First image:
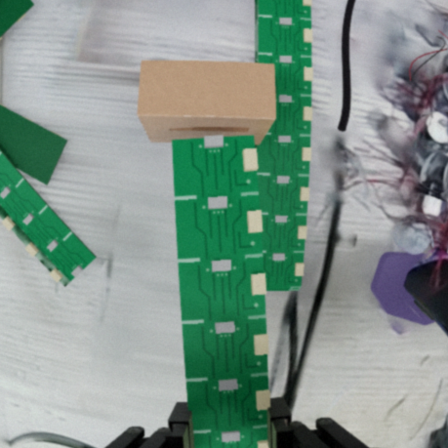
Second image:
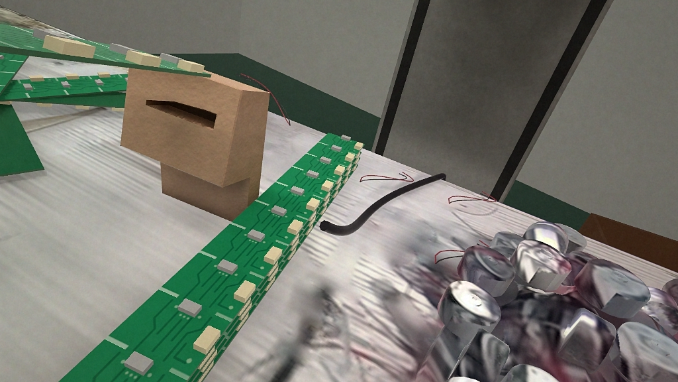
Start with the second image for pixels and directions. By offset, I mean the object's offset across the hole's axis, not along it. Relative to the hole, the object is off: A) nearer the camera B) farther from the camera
A
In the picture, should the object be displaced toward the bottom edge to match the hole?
Yes
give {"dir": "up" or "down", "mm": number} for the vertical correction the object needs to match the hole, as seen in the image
{"dir": "down", "mm": 18}
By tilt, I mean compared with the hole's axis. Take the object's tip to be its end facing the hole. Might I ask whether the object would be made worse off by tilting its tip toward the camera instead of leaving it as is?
No
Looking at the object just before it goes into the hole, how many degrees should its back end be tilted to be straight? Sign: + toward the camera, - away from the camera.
-5°
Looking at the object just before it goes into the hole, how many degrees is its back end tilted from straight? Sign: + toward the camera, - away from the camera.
+5°
